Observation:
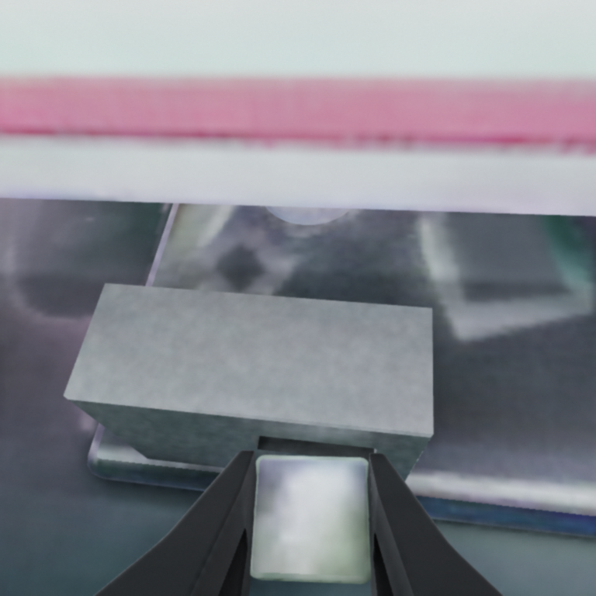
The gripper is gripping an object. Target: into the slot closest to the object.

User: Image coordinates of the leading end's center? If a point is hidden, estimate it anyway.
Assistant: (312, 460)
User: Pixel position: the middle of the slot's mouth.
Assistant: (313, 449)
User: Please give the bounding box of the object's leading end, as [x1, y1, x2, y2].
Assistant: [256, 453, 369, 466]
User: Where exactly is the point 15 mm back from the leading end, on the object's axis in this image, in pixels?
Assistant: (311, 534)
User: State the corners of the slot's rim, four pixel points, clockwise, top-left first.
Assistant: (249, 434), (377, 448), (373, 462), (257, 449)
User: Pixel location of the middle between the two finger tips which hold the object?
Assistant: (311, 474)
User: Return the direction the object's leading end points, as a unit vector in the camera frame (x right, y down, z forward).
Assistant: [0.04, -0.86, 0.51]
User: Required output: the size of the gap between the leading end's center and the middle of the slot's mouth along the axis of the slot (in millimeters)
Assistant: 3.5 mm
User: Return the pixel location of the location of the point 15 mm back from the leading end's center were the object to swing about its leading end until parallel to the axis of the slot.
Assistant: (304, 533)
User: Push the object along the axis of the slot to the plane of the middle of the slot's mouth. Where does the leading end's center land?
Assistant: (314, 444)
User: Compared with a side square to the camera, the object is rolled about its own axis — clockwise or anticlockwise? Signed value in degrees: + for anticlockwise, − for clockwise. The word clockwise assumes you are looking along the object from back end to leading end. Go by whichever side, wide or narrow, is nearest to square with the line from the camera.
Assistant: 1
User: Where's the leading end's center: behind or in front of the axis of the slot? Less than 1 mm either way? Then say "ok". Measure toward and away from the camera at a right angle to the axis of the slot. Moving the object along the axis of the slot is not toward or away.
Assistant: In front
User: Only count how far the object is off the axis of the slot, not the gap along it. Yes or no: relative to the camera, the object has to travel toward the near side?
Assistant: No
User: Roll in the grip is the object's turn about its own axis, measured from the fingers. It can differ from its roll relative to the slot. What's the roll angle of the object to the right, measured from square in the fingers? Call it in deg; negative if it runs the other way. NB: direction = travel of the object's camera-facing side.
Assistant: 0
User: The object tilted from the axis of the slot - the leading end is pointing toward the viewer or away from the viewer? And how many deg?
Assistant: Away, 1°
